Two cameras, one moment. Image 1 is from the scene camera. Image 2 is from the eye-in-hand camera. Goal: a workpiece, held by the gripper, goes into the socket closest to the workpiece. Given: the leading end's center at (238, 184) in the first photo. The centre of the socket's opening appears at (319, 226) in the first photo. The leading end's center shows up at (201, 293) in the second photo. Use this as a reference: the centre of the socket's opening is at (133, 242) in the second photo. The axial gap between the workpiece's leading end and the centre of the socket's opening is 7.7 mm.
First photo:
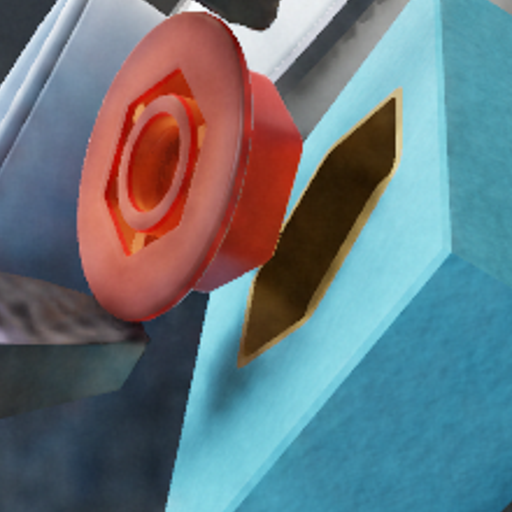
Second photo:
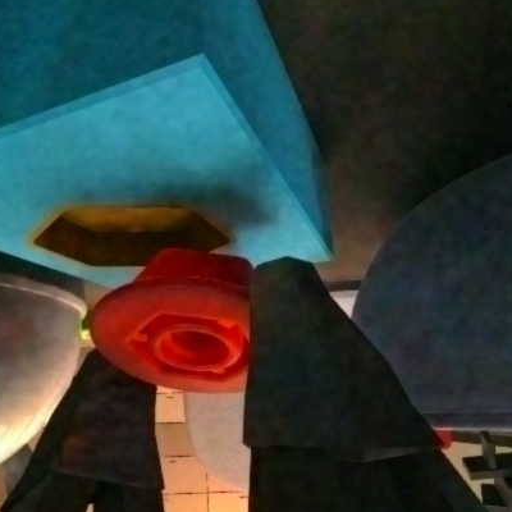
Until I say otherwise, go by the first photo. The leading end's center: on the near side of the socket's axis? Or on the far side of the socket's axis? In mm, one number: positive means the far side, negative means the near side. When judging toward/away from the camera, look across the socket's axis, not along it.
14.1
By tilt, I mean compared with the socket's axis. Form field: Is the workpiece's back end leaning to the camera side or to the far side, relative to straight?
The back end leans 21° to the camera side.
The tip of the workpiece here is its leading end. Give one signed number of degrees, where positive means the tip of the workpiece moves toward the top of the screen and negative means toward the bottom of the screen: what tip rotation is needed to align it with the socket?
-13
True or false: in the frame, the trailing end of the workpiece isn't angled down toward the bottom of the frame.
False
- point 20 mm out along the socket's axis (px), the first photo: (166, 136)
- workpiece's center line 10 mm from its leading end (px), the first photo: (167, 166)
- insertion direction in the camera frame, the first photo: [0.84, 0.50, 0.19]
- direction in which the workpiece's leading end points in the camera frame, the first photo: [0.82, 0.23, 0.53]
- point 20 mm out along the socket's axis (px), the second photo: (134, 358)
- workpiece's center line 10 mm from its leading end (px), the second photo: (195, 339)
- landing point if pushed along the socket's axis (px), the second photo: (200, 254)
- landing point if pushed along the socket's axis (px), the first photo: (292, 216)
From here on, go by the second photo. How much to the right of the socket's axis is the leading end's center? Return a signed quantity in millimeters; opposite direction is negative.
12.0
